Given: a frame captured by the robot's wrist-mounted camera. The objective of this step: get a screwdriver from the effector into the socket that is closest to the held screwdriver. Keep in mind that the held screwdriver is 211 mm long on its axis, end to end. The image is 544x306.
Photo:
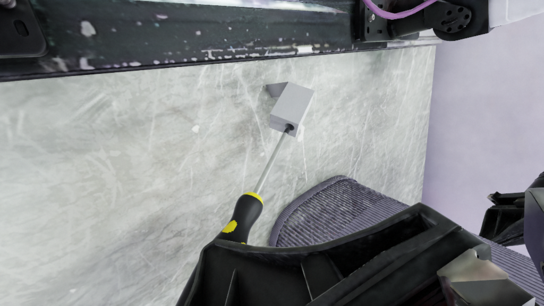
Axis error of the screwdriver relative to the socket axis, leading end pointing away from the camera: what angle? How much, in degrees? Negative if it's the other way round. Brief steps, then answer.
If it were straight, the screwdriver would be seen about 54° from end-on
It's seen about 39° from end-on
Its tail end leans 54 - 39 = 15° toward the camera, so its leading end points away from the camera
So: 15
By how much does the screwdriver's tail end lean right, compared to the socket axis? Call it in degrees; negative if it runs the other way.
0
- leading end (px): (288, 127)
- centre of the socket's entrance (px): (289, 127)
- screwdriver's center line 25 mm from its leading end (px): (282, 140)
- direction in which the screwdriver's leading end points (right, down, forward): [0.33, -0.65, 0.68]
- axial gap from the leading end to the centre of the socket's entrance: 0.8 mm
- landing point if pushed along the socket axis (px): (289, 126)
